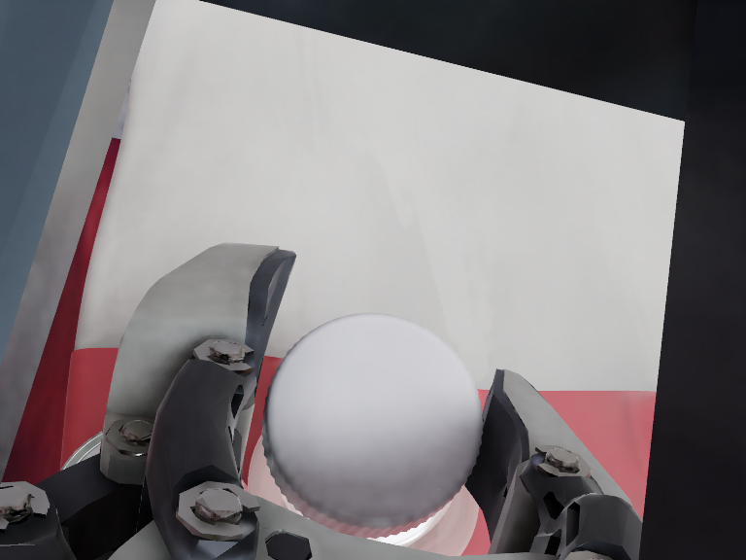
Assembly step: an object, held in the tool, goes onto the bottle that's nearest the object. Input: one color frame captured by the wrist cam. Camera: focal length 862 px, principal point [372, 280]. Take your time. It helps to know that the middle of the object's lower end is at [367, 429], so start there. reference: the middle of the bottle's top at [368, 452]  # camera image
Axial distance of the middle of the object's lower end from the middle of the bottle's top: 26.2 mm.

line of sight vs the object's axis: 15.0 degrees
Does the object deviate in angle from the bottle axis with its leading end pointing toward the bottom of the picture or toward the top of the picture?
down
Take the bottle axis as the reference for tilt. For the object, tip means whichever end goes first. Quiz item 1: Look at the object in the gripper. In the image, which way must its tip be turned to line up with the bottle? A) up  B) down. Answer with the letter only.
A
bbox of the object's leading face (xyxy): [261, 330, 470, 538]
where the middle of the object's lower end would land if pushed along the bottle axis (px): [364, 452]
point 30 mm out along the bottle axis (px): [372, 426]
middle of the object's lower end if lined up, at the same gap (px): [371, 430]
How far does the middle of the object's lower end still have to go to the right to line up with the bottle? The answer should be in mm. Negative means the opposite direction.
0.8
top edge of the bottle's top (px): [368, 364]
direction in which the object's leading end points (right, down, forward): [-0.13, 0.39, 0.91]
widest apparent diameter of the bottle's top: 184 px
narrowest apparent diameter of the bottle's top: 179 px
